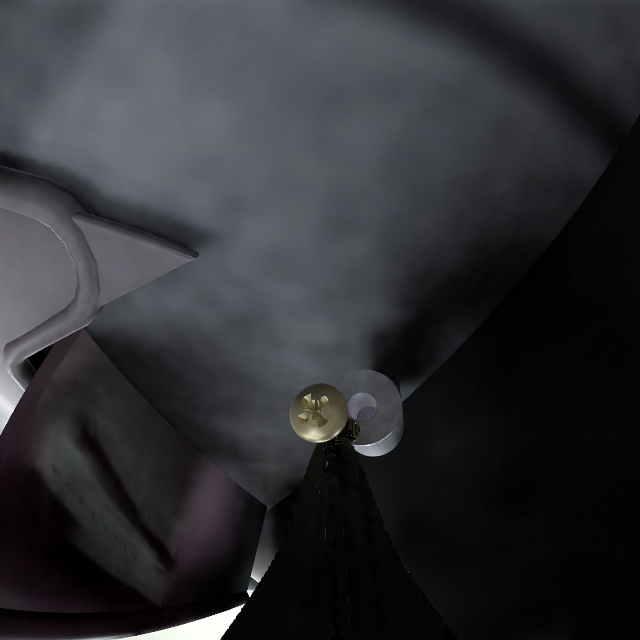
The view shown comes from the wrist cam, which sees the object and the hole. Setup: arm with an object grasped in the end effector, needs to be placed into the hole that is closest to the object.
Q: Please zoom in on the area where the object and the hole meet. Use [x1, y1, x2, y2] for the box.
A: [280, 350, 430, 500]
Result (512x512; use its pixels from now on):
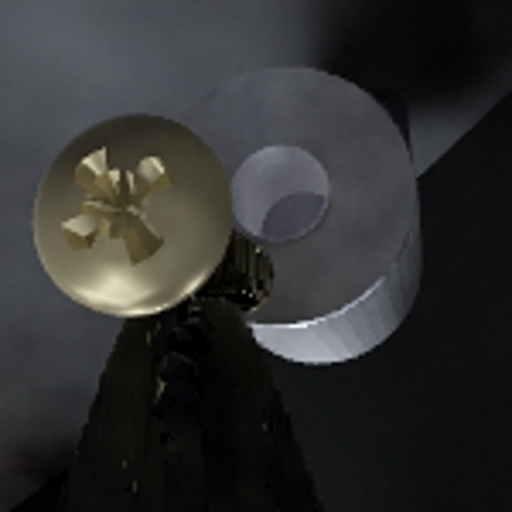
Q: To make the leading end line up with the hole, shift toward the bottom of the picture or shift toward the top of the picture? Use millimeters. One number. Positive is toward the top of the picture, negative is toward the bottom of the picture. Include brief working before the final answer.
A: Leading end at (237, 278), hole at (279, 192)
Gap along the axis ≈ 2.2 mm
Pushed straight in, it lands at (241, 282)
Its miss has a component of 86.6 px toward the bottom of the picture
Scale that way ≈ 11.98 px/mm
Offset = 86.6 / 11.98 = 7.2 mm
Final answer: +7.2
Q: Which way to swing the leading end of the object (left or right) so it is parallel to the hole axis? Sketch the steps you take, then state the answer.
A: Leading end at (237, 278)
20 mm back along its center line: (157, 231)
If it were straight, that would be at (183, 227)
The difference has a component of 25.6 px left
At about 15.81 px/mm, that's 25.6 / 15.81 = 1.6 mm
Its tail end leans asin(1.6 / 20) = 5° that way, so its leading end points right
Final answer: Left
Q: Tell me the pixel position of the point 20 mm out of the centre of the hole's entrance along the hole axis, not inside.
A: (238, 122)
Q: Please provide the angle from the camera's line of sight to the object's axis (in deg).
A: 17
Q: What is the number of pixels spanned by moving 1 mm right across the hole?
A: 12.2
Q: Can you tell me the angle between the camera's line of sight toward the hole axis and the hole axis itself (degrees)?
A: 15
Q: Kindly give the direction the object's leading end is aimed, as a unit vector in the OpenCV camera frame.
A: [0.33, 0.45, 0.83]
